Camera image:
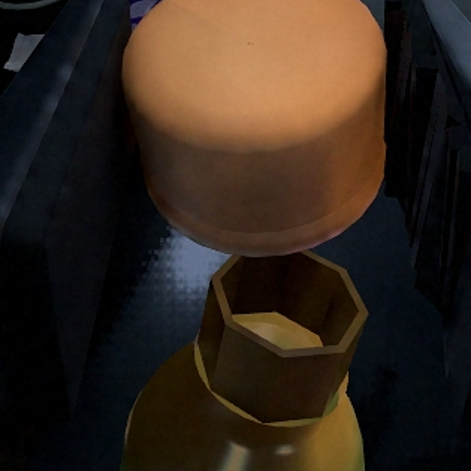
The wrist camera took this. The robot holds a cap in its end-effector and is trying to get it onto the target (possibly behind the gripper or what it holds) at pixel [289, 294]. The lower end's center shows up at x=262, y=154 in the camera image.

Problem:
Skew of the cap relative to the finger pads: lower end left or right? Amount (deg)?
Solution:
right, 6 deg

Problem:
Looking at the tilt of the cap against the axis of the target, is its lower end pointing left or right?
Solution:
right

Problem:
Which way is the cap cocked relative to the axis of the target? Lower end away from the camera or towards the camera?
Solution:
away

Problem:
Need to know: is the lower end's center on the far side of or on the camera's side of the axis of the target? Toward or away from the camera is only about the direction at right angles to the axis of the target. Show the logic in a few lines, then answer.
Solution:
Lower end at x=262, y=154, target at x=289, y=294
Gap along the axis ≈ 31.4 mm
Pushed straight on, it lands at x=223, y=323
Its miss has a component of 46.7 px towards the camera
Scale that way ≈ 4.62 px/mm
Offset = 46.7 / 4.62 = 10.1 mm
=> camera's side
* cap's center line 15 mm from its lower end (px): x=252, y=70
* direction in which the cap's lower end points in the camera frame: [0.13, 0.69, 0.72]
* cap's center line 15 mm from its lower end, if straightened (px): x=286, y=51
